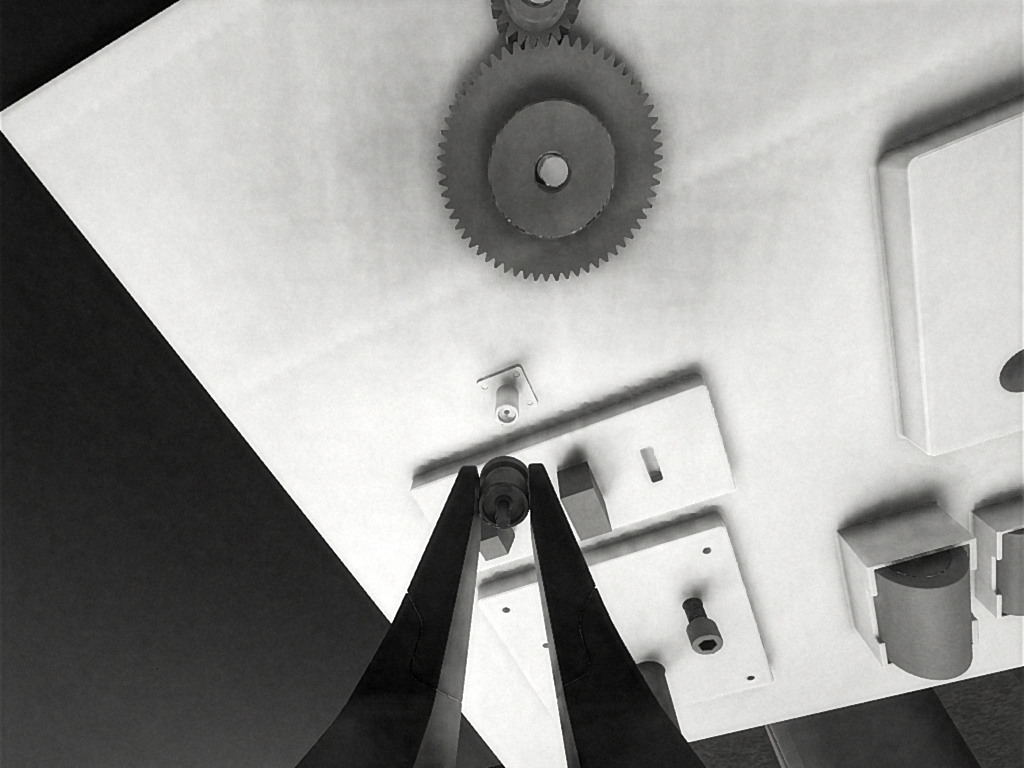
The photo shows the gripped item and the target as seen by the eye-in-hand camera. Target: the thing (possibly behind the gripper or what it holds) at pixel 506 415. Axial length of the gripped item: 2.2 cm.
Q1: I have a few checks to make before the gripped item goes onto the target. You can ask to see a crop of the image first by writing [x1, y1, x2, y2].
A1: [390, 350, 620, 580]
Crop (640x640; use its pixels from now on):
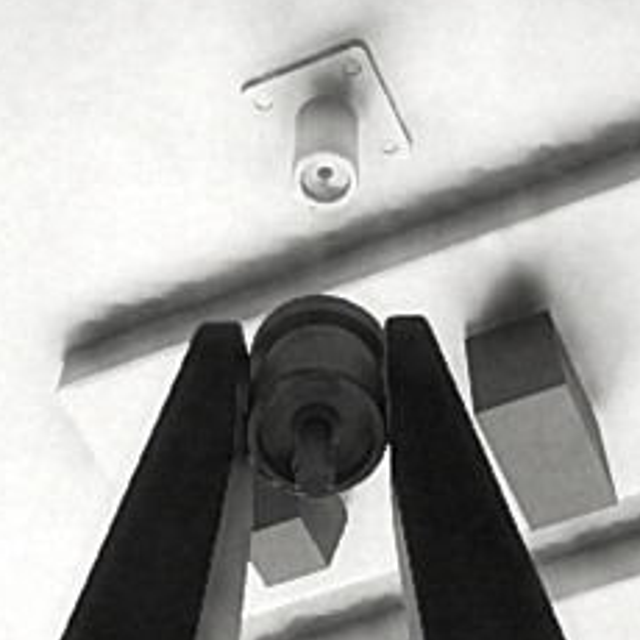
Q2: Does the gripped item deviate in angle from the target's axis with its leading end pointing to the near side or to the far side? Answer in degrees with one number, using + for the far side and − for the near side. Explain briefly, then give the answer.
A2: If it were straight, the gripped item would be seen about 37° from end-on
It's seen about 28° from end-on
Its tail end leans 37 - 28 = 9° to the near side, so its leading end points to the far side
Final answer: 9
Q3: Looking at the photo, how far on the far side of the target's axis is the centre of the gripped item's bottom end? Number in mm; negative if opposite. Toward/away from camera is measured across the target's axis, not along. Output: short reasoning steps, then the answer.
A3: Leading end at [321, 357], target at [325, 181]
Gap along the axis ≈ 29.2 mm
Pushed straight on, it lands at [325, 210]
Its miss has a component of 28.3 px to the far side
Scale that way ≈ 7.15 px/mm
Offset = 28.3 / 7.15 = 4.0 mm
Final answer: 4.0
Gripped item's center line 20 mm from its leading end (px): [314, 465]
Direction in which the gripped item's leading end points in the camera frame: [0.02, -0.29, 0.96]
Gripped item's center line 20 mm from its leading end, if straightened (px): [317, 495]
